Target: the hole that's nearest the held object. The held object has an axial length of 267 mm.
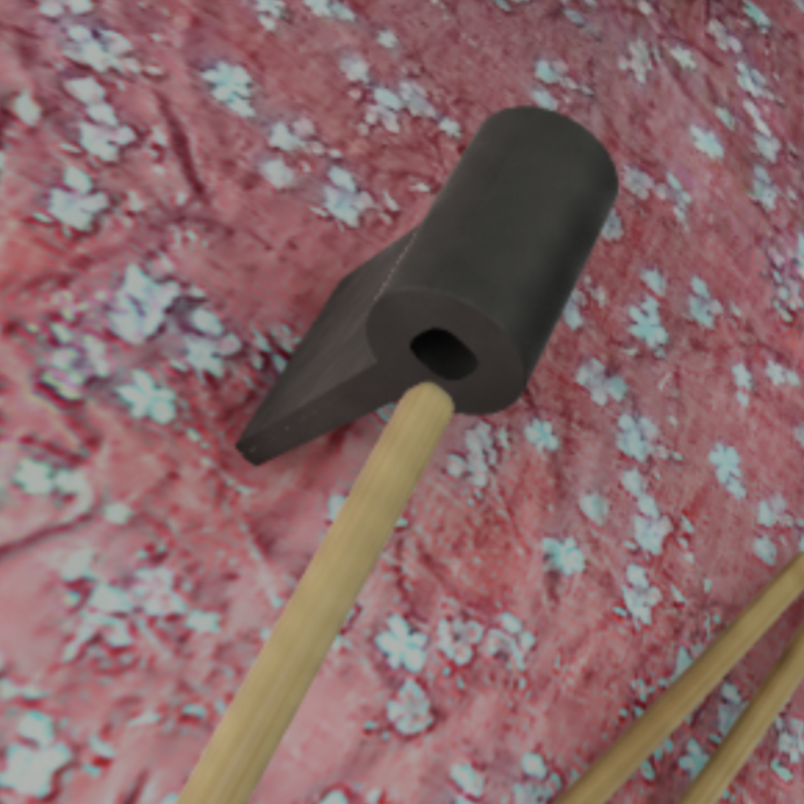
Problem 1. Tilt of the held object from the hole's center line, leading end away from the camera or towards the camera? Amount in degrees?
0°
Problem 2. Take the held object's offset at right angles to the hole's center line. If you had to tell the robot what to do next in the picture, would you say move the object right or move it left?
I'd say move it left.
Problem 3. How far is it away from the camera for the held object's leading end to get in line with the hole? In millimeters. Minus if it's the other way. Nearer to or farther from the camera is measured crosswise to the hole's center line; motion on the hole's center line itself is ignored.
14
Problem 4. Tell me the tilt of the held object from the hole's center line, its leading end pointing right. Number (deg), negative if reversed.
0
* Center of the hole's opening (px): [444, 354]
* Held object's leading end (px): [434, 392]
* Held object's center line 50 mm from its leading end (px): [280, 677]
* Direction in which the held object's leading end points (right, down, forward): [0.47, -0.78, 0.41]
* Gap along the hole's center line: 18 mm
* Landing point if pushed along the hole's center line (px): [479, 308]
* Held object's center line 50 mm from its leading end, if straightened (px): [277, 677]
